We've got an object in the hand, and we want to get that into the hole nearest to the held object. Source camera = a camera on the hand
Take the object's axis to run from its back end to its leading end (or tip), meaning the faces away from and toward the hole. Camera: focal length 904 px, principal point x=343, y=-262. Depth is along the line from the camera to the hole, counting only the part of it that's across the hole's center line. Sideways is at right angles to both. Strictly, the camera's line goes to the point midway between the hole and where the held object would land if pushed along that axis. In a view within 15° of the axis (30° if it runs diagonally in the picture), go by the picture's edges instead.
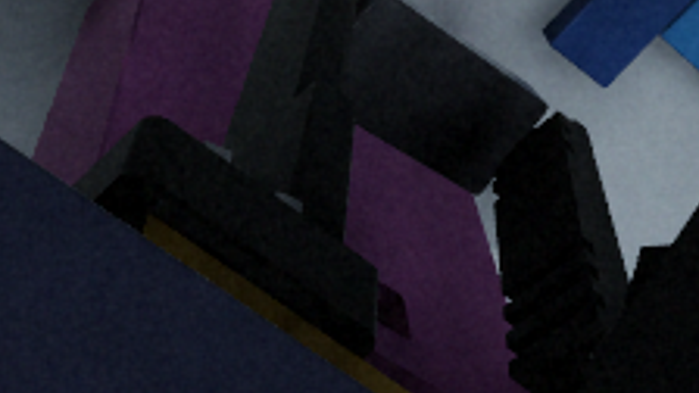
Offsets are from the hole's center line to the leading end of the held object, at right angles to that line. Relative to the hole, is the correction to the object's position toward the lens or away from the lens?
Toward the lens

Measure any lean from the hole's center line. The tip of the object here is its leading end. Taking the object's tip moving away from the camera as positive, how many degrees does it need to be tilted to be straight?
9°
